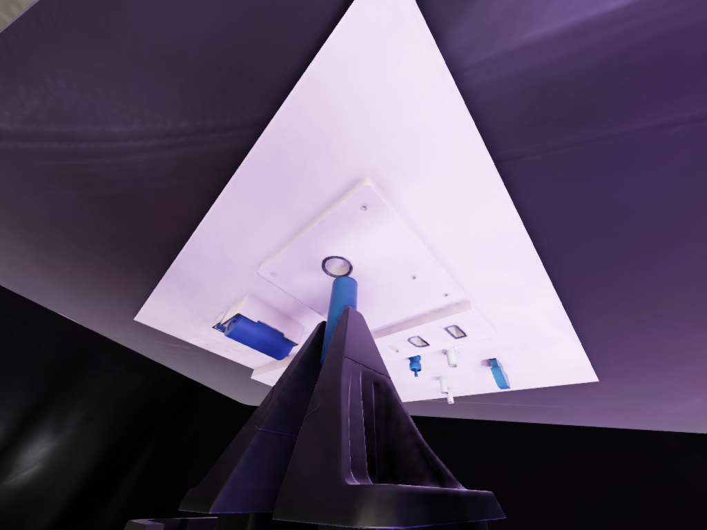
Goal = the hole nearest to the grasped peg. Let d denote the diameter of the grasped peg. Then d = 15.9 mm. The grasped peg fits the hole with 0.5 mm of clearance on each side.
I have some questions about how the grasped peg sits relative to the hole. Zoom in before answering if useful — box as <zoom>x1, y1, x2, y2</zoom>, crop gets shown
<zoom>310, 240, 410, 340</zoom>
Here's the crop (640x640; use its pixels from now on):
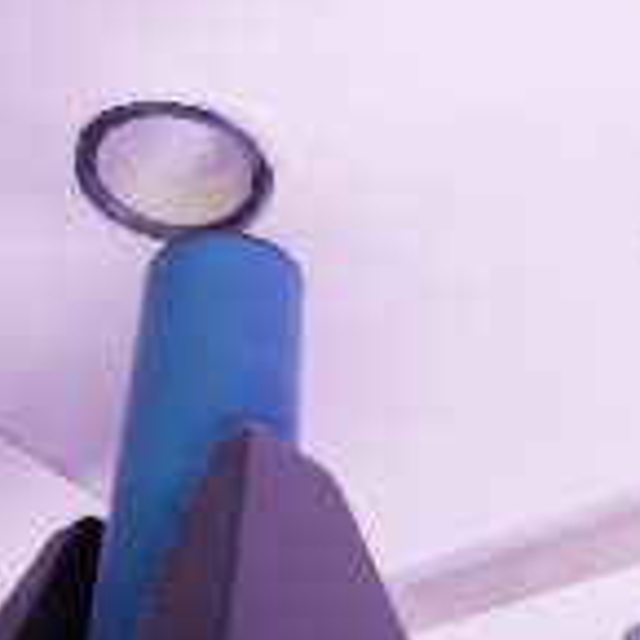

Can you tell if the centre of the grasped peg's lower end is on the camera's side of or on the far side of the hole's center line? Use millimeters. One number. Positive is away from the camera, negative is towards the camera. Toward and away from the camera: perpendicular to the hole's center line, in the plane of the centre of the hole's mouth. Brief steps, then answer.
Leading end at (225, 284), hole at (173, 175)
Gap along the axis ≈ 17.0 mm
Pushed straight in, it lands at (248, 161)
Its miss has a component of 28.7 px towards the camera
Scale that way ≈ 6.53 px/mm
Offset = 28.7 / 6.53 = 4.4 mm
Answer: -4.4

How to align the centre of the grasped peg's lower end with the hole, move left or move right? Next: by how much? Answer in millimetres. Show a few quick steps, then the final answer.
Leading end at (225, 284), hole at (173, 175)
Gap along the axis ≈ 17.0 mm
Pushed straight in, it lands at (248, 161)
Its miss has a component of 70.6 px right
Scale that way ≈ 9.4 px/mm
Offset = 70.6 / 9.4 = 7.5 mm
Answer: Left, 7.5 mm

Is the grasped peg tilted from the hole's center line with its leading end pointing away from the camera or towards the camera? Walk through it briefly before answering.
If it were straight, the grasped peg would be seen about 50° from end-on
It's seen about 47° from end-on
Its back end leans 50 - 47 = 3° towards the camera, so its leading end points away from the camera
Answer: Away

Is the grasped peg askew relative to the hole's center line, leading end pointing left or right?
Left

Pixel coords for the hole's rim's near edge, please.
(183, 118)

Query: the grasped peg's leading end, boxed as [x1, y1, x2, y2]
[144, 225, 307, 338]

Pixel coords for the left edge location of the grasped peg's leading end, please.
(144, 271)

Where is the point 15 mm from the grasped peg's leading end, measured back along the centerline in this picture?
(213, 407)

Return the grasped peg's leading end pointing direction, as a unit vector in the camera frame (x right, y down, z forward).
[0.04, -0.66, 0.75]

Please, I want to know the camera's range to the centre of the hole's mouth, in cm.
15.3 cm

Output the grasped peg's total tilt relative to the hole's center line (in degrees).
5 degrees
